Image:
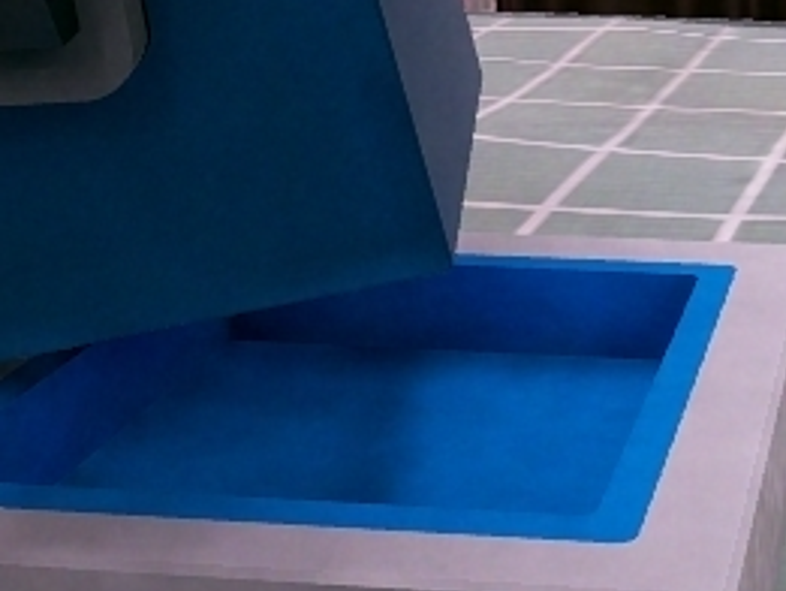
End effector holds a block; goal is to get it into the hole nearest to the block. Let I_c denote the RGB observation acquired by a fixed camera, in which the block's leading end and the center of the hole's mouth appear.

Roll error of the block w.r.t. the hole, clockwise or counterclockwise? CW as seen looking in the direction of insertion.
Counterclockwise
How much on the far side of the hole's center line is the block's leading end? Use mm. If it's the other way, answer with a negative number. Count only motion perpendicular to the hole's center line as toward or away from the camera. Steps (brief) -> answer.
Leading end at x=210, y=210, hole at x=368, y=359
Gap along the axis ≈ 11.3 mm
Pushed straight in, it lands at x=220, y=299
Its miss has a component of 75.3 px farther from the camera
Scale that way ≈ 3.02 px/mm
Offset = 75.3 / 3.02 = 24.9 mm
Answer: 24.9
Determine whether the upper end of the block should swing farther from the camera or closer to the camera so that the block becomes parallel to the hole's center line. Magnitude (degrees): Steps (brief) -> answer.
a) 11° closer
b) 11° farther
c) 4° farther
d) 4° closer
Leading end at x=210, y=210
10 mm back along its center line: x=182, y=133
If it were straight, that would be at x=200, y=128
The difference has a component of 1.4 px closer to the camera
At about 1.98 px/mm, that's 1.4 / 1.98 = 0.7 mm
Its upper end leans asin(0.7 / 10) = 4° that way, so its leading end points farther from the camera
Answer: c
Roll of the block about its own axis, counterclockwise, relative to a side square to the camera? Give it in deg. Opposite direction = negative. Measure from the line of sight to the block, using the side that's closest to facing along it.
-18
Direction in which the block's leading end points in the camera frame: [0.16, 0.89, 0.43]
